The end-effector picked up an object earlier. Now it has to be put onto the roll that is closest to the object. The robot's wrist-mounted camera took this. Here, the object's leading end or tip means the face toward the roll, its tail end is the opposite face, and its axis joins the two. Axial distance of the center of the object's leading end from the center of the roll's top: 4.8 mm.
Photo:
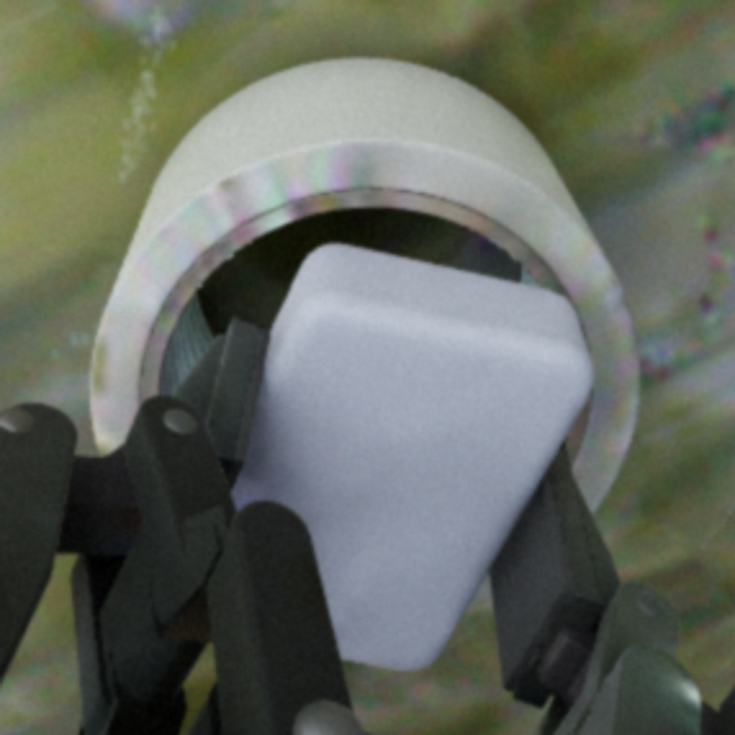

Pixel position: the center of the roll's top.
[369, 401]
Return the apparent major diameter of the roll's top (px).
553
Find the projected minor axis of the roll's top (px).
484
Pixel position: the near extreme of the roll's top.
[349, 139]
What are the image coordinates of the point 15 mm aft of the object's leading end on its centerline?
[373, 470]
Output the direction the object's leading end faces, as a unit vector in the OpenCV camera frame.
[0.00, -0.27, 0.96]
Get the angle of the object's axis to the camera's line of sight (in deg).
33
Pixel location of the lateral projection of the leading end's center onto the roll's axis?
[370, 416]
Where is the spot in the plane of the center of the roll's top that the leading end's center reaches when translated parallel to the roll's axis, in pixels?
[373, 403]
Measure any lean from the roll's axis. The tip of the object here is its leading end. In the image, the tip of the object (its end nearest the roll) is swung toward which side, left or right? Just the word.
right
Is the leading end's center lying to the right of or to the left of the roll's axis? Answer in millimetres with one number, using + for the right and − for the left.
0.7
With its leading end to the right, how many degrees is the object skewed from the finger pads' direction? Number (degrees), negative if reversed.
0
